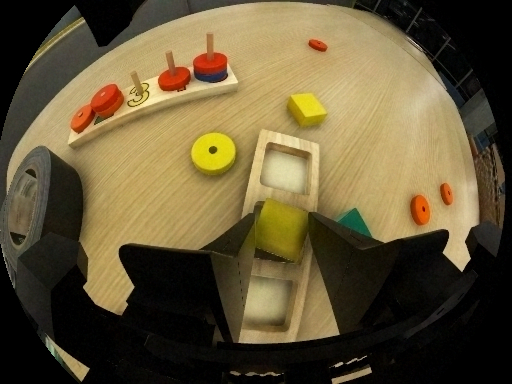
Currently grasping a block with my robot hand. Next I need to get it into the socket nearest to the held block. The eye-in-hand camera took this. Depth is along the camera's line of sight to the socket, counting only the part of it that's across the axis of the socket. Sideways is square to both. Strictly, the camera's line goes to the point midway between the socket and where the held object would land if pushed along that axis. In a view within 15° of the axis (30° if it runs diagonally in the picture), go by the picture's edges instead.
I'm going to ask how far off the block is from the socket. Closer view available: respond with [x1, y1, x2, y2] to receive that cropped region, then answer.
[200, 160, 330, 290]
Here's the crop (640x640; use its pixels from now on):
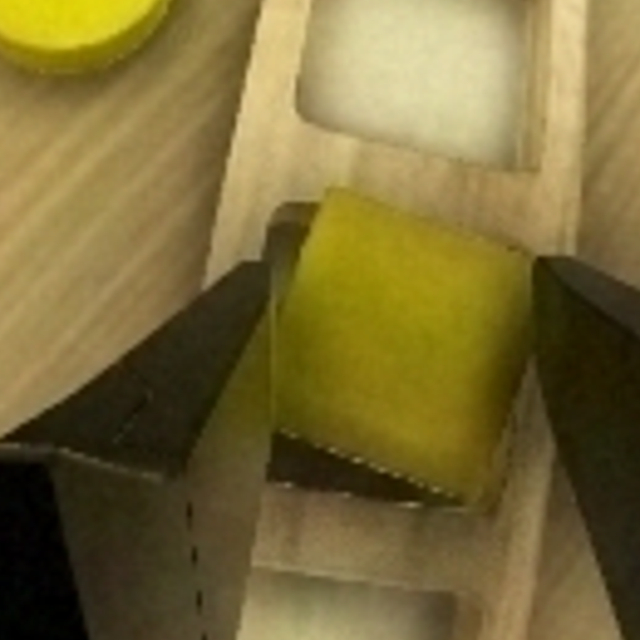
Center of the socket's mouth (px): [388, 358]
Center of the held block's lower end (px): [394, 349]
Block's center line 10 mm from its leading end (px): [402, 339]
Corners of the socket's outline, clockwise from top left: [273, 193], [536, 249], [501, 518], [217, 473]
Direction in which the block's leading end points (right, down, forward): [0.03, 0.33, 0.94]

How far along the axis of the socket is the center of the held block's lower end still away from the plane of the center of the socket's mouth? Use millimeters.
Unclear from this far: roughly 0 to 11 mm. A closer look would help.
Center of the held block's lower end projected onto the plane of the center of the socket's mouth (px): [388, 352]
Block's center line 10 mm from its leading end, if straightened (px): [414, 340]

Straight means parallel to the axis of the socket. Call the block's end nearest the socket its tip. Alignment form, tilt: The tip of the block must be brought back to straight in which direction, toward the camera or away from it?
The tip must be brought back 7.5° toward the camera.

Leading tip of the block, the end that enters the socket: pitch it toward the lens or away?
Toward the lens

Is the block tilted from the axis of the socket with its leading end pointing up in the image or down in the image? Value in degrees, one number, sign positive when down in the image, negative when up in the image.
3.8

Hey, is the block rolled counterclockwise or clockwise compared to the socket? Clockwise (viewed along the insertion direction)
Clockwise

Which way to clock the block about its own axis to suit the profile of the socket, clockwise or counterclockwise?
Counterclockwise

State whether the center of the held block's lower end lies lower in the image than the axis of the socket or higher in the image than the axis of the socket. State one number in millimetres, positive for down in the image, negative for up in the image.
-0.6

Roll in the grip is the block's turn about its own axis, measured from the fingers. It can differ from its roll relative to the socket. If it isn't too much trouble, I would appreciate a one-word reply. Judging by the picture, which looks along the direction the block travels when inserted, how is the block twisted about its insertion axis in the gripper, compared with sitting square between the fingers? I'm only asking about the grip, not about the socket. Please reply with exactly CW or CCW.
CW

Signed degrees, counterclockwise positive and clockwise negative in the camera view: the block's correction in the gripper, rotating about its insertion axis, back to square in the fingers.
22.4°
